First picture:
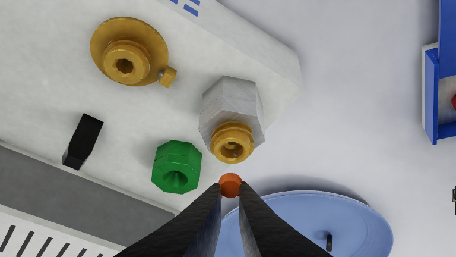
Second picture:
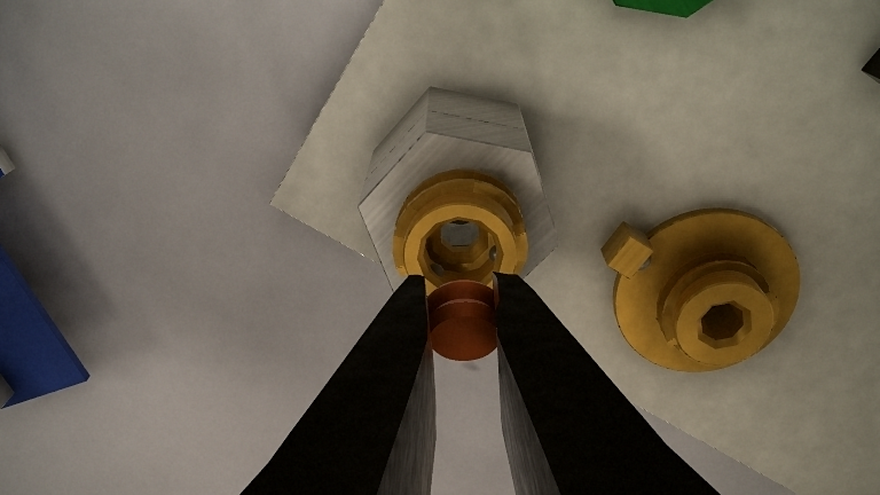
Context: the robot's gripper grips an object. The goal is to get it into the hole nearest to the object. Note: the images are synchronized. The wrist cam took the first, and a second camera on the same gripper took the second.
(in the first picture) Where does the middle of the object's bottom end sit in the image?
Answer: (230,181)
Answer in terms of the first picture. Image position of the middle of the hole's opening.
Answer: (231,151)
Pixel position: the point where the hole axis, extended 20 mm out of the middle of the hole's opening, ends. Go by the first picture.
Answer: (231,180)
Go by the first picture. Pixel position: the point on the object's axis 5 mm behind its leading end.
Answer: (230,187)
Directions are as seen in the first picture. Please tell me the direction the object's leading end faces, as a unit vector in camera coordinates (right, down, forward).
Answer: [0.04, -0.40, 0.92]
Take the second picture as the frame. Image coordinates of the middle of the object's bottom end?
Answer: (463,302)
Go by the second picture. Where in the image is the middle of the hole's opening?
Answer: (460,256)
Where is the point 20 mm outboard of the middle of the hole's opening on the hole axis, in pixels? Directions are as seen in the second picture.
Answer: (461,315)
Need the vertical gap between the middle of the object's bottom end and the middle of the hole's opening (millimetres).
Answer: 19.5 mm
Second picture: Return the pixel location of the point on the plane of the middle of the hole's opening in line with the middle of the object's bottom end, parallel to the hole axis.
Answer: (461,246)
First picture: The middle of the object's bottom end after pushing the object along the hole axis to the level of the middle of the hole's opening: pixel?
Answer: (231,154)
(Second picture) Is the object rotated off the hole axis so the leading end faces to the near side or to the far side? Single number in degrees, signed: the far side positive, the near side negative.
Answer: -18
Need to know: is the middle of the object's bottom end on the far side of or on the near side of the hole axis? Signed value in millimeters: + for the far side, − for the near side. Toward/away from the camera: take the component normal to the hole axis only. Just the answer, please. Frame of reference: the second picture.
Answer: -2.0
